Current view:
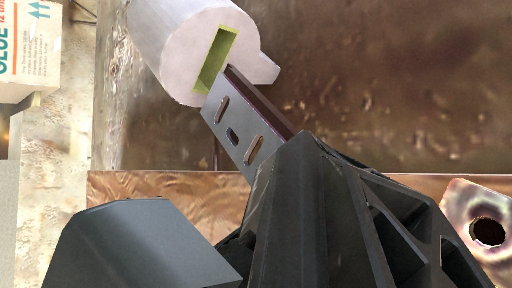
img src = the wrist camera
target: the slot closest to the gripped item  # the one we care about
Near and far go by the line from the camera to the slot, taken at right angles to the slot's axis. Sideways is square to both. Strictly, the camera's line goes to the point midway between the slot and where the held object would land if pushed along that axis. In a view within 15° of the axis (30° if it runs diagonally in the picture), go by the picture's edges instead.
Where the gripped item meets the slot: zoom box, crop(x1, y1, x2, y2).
crop(150, 20, 360, 230)
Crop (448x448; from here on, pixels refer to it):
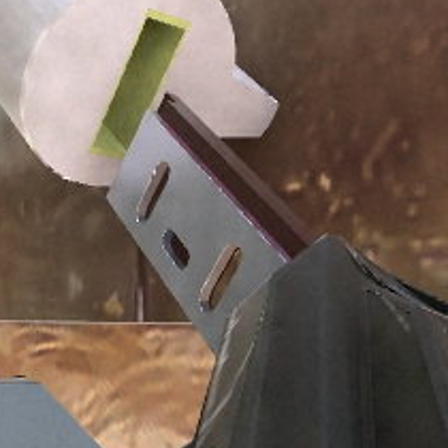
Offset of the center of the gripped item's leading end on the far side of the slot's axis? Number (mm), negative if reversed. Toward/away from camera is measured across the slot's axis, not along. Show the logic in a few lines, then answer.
Leading end at [140, 147], slot at [136, 89]
Gap along the axis ≈ 10.4 mm
Pushed straight in, it lands at [115, 118]
Its miss has a component of 7.0 px to the far side
Scale that way ≈ 4.06 px/mm
Offset = 7.0 / 4.06 = 1.7 mm
Final answer: 1.7
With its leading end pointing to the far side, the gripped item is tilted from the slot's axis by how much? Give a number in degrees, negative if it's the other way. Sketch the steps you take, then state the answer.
Leading end at [140, 147]
30 mm back along its center line: [214, 237]
If it were straight, that would be at [226, 247]
The difference has a component of 14.6 px to the near side
At about 3.69 px/mm, that's 14.6 / 3.69 = 4.0 mm
Its back end leans asin(4.0 / 30) = 8° that way, so its leading end points to the far side
Final answer: 8
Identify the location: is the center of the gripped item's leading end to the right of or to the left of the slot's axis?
left
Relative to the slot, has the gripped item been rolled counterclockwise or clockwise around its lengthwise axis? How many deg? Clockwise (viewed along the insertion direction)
2 degrees clockwise
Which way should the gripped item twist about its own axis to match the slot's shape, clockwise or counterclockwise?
counterclockwise
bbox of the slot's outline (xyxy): [90, 17, 185, 152]
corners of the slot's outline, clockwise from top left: [147, 17], [185, 29], [127, 152], [90, 146]
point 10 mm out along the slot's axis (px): [162, 116]
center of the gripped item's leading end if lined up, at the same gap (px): [163, 117]
